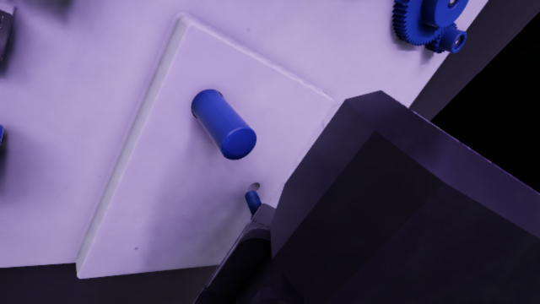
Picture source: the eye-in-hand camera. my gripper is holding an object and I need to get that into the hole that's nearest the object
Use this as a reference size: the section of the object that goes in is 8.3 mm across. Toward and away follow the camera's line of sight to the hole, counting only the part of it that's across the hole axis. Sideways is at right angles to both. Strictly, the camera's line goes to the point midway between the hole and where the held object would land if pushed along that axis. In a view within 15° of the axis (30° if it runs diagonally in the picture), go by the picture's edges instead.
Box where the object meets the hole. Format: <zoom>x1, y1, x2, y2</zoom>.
<zoom>210, 150, 310, 250</zoom>
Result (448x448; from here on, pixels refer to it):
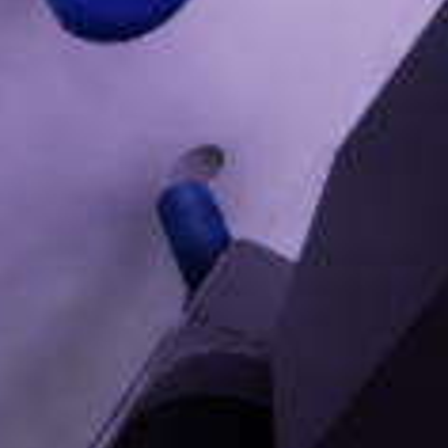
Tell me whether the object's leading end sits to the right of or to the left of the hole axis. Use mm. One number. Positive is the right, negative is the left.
-4.2
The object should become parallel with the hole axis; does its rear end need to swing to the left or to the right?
Right
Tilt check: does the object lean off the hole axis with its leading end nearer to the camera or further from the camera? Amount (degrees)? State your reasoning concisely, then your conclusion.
If it were straight, the object would be seen about 53° from end-on
It's seen about 45° from end-on
Its rear end leans 53 - 45 = 8° nearer to the camera, so its leading end points further from the camera
Final answer: Further, 8 degrees
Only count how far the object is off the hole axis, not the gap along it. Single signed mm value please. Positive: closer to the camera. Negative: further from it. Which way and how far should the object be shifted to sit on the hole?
-5.1
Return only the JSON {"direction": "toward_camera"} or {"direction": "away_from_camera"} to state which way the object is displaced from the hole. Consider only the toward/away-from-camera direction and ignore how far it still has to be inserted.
{"direction": "toward_camera"}
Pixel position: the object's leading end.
(184, 201)
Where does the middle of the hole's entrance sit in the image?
(197, 169)
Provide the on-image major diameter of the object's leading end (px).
59 px
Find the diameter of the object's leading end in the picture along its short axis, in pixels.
41 px
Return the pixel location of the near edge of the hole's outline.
(186, 154)
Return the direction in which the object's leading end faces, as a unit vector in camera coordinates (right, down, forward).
[-0.34, -0.54, 0.77]
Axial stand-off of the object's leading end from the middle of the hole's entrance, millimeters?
7.0 mm
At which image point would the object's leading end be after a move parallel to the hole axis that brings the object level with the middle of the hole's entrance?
(161, 169)
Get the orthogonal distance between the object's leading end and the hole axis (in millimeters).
6.6 mm
